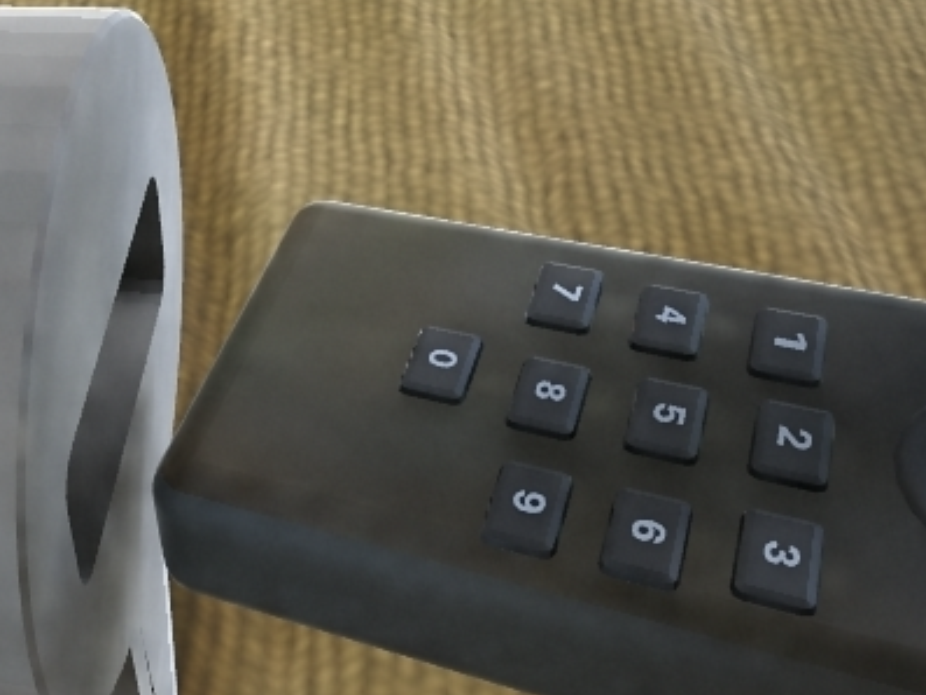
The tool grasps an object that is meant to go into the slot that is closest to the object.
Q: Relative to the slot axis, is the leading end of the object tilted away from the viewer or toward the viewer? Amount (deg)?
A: 11° away

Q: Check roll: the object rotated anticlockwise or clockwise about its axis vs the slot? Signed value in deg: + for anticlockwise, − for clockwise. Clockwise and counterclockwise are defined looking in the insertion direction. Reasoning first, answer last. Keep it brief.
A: Across its leading end, its midline runs from (147, 534) to (299, 244)
Matched to the slot, that would run from (147, 534) to (299, 244)
So it's rolled about 0°
Final answer: 0

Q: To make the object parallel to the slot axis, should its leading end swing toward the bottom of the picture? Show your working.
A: Leading end at (231, 375)
50 mm back along its center line: (766, 498)
If it were straight, that would be at (760, 418)
The difference has a component of 77.0 px toward the bottom of the picture
At about 11.09 px/mm, that's 77.0 / 11.09 = 6.9 mm
Its back end leans asin(6.9 / 50) = 8° that way, so its leading end points toward the top of the picture
Final answer: yes
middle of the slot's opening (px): (122, 365)
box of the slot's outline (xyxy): [61, 160, 166, 603]
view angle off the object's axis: 72°
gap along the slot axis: 11.4 mm
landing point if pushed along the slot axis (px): (122, 366)
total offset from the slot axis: 0.3 mm
